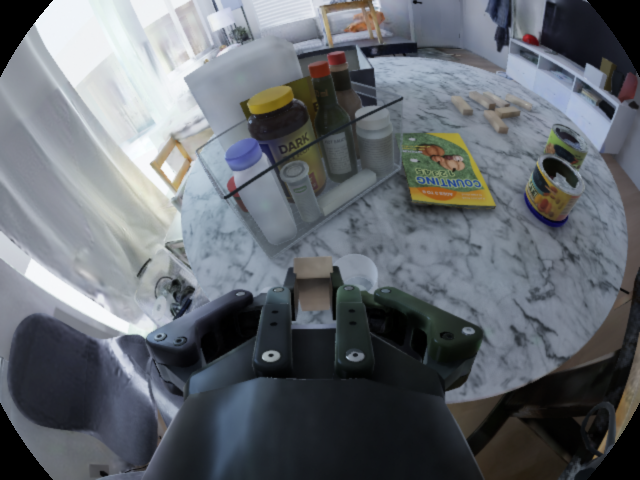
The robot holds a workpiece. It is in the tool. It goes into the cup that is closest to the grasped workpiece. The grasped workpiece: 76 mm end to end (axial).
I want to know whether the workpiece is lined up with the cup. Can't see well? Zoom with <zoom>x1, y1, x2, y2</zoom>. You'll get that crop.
<zoom>230, 220, 450, 440</zoom>
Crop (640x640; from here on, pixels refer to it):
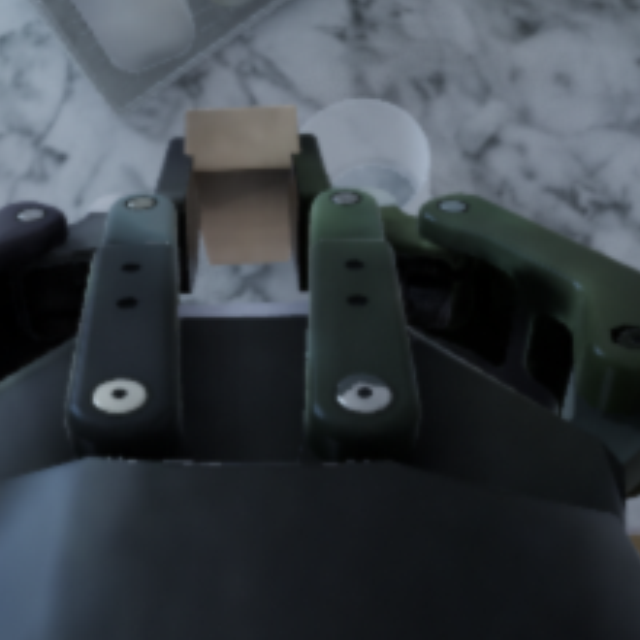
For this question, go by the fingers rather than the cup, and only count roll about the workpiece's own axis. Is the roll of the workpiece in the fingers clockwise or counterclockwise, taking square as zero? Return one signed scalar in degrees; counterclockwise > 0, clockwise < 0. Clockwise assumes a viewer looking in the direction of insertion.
2
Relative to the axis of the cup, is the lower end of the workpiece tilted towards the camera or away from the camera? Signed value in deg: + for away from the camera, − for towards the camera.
7
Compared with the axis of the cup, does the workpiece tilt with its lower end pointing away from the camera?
Yes
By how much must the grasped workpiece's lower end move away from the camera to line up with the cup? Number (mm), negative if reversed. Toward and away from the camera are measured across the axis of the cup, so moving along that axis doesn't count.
15.2
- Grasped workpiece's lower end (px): [248, 241]
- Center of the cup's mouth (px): [359, 159]
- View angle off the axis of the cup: 27°
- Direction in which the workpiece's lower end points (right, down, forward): [0.00, 0.52, 0.85]
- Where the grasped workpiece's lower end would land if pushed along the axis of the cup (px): [253, 248]
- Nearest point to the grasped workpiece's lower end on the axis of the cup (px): [357, 149]
